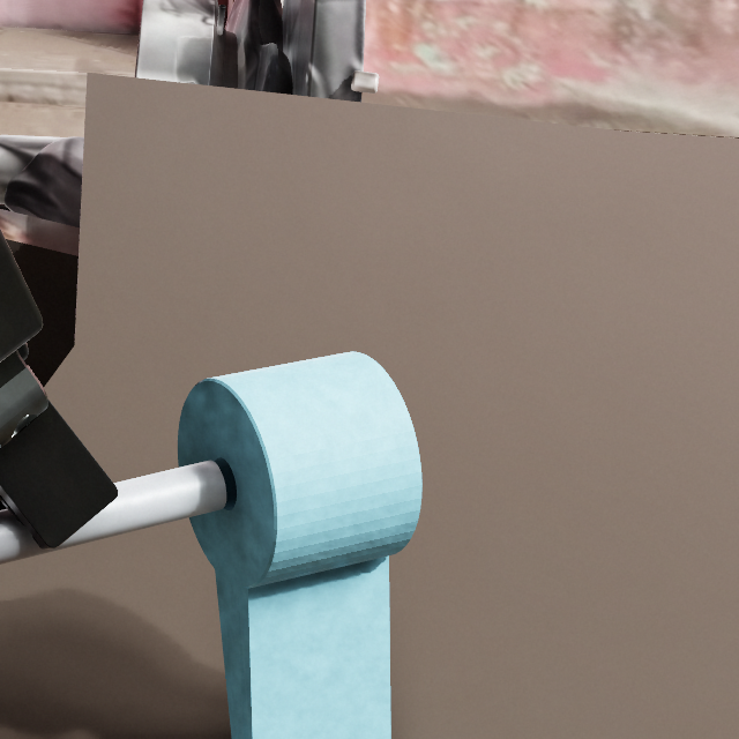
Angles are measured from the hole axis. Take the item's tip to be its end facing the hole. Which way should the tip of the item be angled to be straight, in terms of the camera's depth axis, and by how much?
Away from the camera, 4°
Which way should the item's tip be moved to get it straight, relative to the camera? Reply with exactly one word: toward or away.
away
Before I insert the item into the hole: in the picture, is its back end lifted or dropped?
Dropped
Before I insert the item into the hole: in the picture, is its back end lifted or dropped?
Dropped
